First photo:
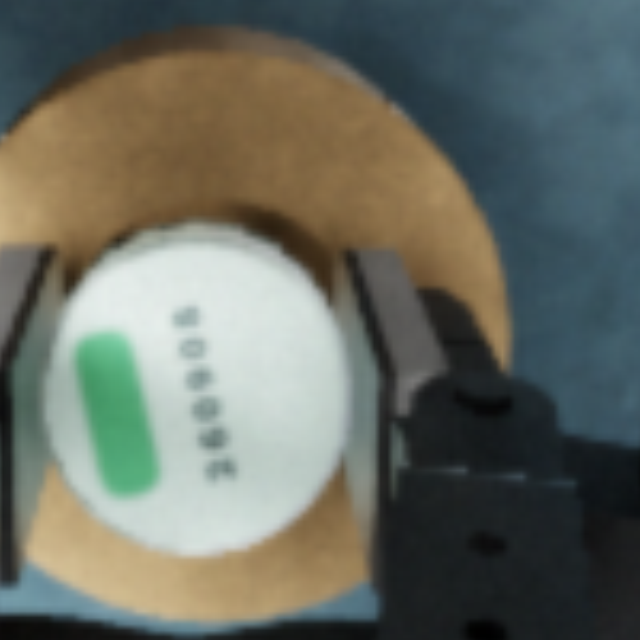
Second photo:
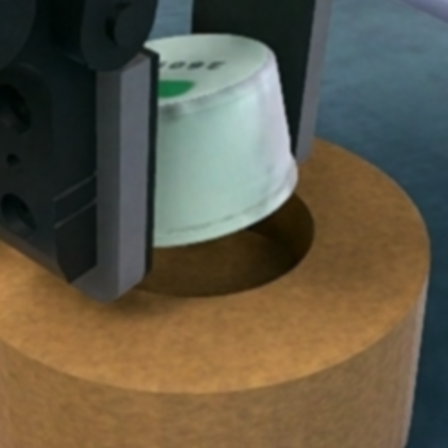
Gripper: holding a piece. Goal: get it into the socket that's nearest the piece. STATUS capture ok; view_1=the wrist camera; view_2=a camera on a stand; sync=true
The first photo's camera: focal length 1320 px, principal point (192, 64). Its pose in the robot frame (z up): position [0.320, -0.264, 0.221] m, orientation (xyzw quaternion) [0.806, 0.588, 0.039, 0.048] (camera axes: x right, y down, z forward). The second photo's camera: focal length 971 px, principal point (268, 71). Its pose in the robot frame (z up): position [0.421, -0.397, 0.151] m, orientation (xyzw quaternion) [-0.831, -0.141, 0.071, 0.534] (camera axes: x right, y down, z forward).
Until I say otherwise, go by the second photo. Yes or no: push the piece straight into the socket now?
No. Tilt the piece's tail end 9° right and 6° closer to the camera, pivoting on its leading end. Shift the piece 1.6 mm right and 1.6 mm farther from the camera. Then push it straight in.
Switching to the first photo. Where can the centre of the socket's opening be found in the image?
(215, 346)
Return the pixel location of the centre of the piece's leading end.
(197, 364)
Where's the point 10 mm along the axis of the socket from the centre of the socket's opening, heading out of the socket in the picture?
(217, 375)
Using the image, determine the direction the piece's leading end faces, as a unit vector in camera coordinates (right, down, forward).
[0.02, 0.07, 1.00]
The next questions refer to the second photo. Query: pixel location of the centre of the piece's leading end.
(188, 191)
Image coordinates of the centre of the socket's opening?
(198, 224)
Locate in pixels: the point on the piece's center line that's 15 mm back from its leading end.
(171, 100)
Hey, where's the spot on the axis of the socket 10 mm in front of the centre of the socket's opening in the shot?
(198, 169)
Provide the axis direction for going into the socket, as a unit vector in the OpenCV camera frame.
[-0.03, 0.91, 0.42]
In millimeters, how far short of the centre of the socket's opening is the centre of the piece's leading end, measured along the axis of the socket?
7.0 mm
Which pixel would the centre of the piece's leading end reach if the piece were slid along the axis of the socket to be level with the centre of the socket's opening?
(188, 229)
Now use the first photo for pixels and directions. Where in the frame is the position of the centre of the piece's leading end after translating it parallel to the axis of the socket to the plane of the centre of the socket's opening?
(197, 344)
